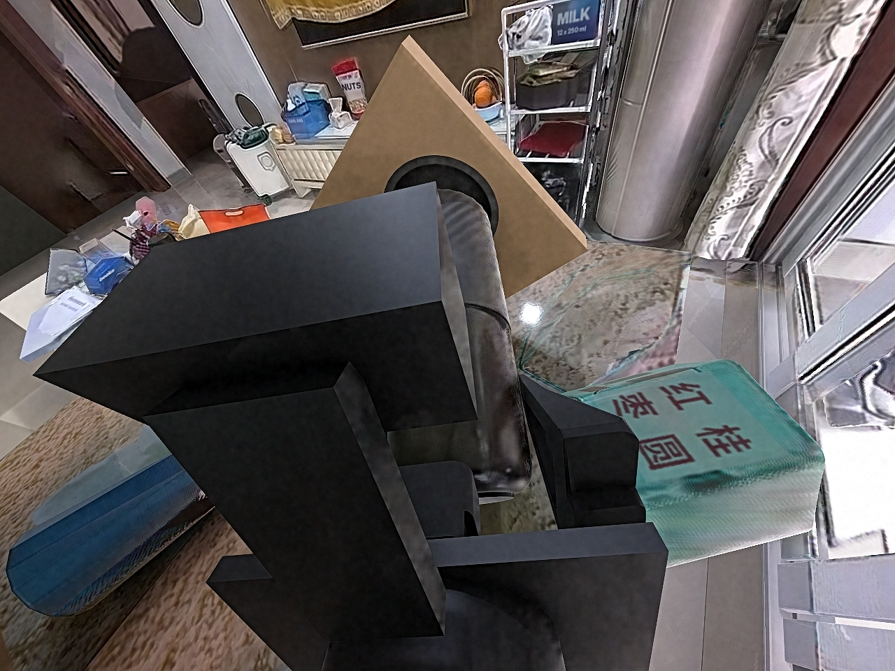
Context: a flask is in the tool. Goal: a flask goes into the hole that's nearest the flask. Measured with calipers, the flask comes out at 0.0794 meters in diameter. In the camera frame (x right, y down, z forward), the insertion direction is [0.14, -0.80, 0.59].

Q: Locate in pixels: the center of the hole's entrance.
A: (440, 216)

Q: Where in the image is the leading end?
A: (438, 236)

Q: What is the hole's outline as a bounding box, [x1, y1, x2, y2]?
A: [390, 164, 491, 257]

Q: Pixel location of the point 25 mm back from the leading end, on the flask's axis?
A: (440, 260)

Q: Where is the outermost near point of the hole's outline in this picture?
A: (453, 166)

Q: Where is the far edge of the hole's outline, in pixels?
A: (430, 255)

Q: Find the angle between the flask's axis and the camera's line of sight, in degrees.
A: 40.5

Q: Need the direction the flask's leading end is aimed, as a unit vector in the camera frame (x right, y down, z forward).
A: [-0.07, -0.85, 0.53]

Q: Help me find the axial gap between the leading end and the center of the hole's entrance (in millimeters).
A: 28

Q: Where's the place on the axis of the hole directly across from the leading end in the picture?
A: (434, 237)

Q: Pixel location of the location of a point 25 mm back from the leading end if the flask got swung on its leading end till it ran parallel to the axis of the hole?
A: (433, 257)

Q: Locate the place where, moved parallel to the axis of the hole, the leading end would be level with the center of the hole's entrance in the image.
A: (444, 215)

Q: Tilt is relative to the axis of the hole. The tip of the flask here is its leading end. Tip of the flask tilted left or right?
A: Left

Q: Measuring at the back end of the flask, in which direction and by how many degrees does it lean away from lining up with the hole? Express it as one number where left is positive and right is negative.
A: -13.2°

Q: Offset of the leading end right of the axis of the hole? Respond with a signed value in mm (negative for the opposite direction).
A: 3

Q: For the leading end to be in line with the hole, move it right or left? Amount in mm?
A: 3 mm left

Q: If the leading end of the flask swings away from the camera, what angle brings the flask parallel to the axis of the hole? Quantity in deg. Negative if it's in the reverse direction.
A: 1.3
